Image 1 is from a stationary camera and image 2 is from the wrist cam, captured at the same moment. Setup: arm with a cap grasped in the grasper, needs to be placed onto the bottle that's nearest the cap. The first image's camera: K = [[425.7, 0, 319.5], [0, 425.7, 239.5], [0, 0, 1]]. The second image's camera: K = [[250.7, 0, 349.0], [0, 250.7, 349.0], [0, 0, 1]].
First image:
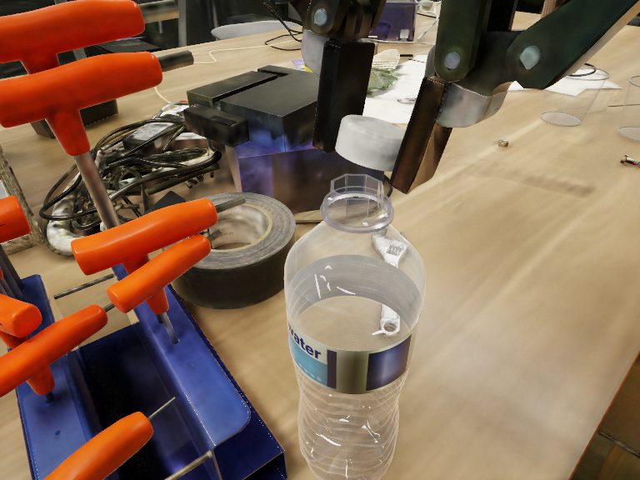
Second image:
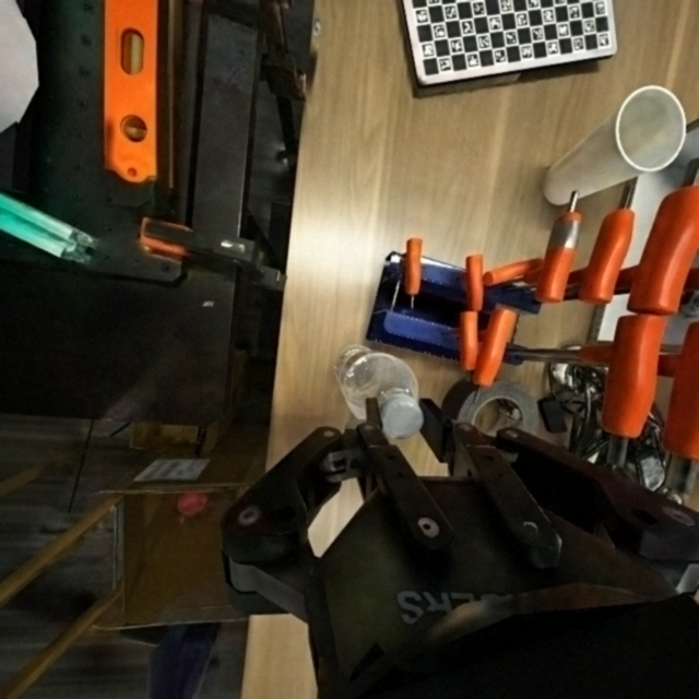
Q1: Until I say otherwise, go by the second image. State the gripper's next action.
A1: Swing the cap's rear end 6 degrees right and 14 degrees up in the image, pivoting on its leading end. Shift the cap 4.9 mm right. Then guide it straight on.
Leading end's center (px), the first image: [370, 156]
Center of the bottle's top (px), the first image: [357, 186]
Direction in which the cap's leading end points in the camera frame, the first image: [-0.24, 0.85, 0.48]
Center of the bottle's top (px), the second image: [398, 405]
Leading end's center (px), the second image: [398, 412]
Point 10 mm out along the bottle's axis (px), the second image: [403, 409]
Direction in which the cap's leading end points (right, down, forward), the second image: [-0.01, -0.33, 0.94]
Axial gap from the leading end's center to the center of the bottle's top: 13.9 mm
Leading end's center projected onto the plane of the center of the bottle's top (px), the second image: [392, 405]
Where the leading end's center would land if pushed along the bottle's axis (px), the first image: [367, 190]
